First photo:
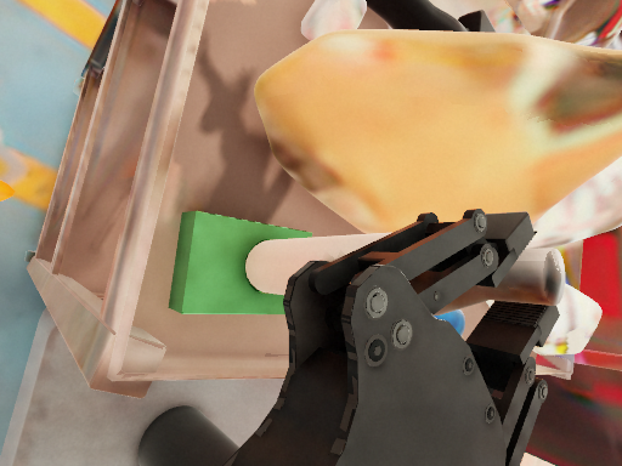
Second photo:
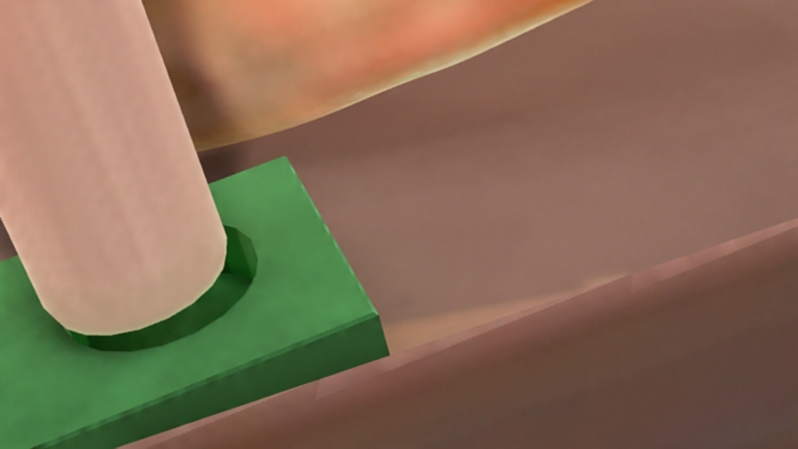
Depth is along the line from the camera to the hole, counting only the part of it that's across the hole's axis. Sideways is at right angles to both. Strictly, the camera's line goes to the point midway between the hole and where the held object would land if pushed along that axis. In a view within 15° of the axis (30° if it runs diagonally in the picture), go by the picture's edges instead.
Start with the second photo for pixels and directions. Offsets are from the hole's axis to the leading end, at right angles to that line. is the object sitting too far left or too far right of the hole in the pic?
too far left

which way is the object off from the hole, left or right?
left

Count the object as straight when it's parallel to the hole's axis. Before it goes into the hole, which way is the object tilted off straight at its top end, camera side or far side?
Far side

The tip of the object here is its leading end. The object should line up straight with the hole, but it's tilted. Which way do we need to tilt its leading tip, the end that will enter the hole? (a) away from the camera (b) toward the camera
a

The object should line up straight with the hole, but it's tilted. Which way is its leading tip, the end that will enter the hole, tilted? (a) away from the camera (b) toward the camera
b
